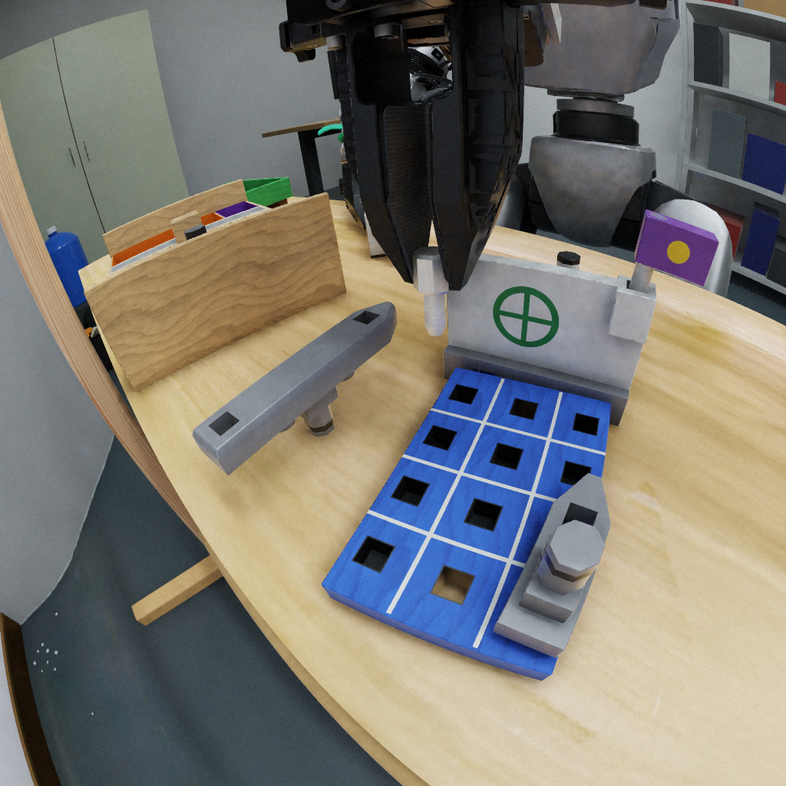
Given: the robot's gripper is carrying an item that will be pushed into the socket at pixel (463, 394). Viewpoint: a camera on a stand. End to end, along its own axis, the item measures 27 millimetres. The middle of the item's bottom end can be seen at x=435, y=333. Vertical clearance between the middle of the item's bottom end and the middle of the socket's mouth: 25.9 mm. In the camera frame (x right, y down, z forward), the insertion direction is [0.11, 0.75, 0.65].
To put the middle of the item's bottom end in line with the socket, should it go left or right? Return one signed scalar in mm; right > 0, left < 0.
9

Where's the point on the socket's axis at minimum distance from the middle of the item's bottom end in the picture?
x=463, y=331

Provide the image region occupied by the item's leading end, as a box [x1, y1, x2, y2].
[427, 329, 443, 337]

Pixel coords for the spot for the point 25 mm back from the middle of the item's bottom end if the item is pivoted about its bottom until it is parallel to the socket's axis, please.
x=430, y=259

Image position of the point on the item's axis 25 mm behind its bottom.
x=432, y=257

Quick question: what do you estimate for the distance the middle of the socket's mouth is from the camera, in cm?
14.3 cm

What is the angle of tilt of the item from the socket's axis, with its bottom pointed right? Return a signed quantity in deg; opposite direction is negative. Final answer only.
-1.1

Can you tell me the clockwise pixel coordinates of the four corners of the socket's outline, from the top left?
x=457, y=384, x=477, y=389, x=470, y=403, x=449, y=398

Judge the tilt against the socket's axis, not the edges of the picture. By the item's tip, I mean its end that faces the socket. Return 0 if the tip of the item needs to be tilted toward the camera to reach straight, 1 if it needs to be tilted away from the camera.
1

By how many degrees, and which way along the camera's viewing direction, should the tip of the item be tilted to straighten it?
4.4° away from the camera

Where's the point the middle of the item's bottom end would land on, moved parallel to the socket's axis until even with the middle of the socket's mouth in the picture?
x=438, y=395

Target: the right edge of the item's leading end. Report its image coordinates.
x=443, y=333

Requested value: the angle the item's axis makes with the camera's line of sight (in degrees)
61.5°
